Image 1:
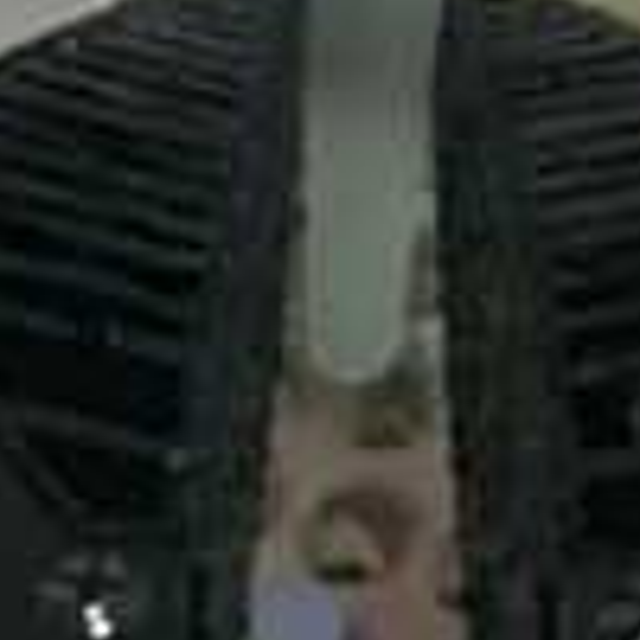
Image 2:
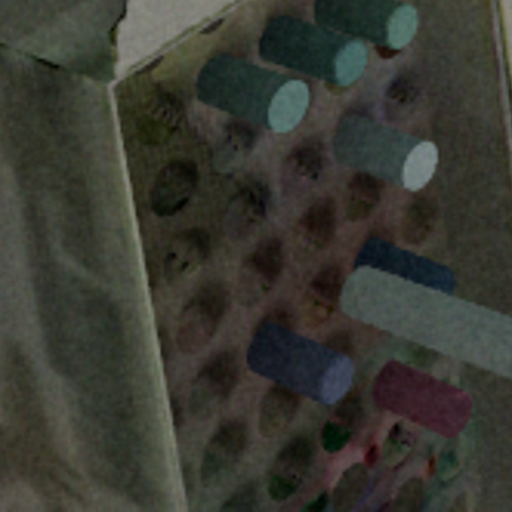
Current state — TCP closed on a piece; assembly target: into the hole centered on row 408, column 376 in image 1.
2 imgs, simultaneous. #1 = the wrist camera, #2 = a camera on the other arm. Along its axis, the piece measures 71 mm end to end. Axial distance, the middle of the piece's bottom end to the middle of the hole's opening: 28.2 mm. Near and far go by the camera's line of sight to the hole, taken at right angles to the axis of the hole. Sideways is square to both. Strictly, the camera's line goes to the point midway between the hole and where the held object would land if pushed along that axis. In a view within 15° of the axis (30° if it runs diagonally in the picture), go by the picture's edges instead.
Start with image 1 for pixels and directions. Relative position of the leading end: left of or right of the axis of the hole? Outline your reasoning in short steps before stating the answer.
Leading end at (352, 341), hole at (376, 408)
Gap along the axis ≈ 28.2 mm
Pushed straight in, it lands at (354, 453)
Its miss has a component of 22.2 px left
Scale that way ≈ 10.68 px/mm
Offset = 22.2 / 10.68 = 2.1 mm
=> Left
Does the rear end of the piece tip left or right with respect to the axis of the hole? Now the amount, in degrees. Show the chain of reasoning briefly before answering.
Leading end at (352, 341)
50 mm back along its center line: (371, 56)
If it were straight, that would be at (347, 59)
The difference has a component of 24.3 px right
At about 15.03 px/mm, that's 24.3 / 15.03 = 1.6 mm
Its rear end leans asin(1.6 / 50) = 2° that way, so its leading end points left
=> Right, 2 deg
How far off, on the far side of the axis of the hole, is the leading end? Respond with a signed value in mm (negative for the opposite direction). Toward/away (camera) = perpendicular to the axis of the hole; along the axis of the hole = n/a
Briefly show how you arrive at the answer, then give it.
Image 1: leading end at (352, 341), hole at (376, 408)
Image 2: leading end at (356, 290), hole at (244, 214)
Let g be the gap along the axis, d the offset away from image 1's camera, and s the offset to the right in image 1
s ≈ -2.1 mm
In image 1 it looks 5.6 mm out along the axis: 0.35 g + 0.94 d + 0.01 s = 5.6
In image 2 it looks 22.6 mm out along the axis: 0.72 g - 0.62 d + 0.31 s = 22.6
Solving: g = 28.4 mm, d = -4.6 mm
=> -4.6
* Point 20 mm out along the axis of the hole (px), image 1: (376, 327)
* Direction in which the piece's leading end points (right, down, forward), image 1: [-0.02, 0.45, 0.89]
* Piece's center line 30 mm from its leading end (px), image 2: (489, 340)
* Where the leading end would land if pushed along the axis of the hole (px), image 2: (244, 242)
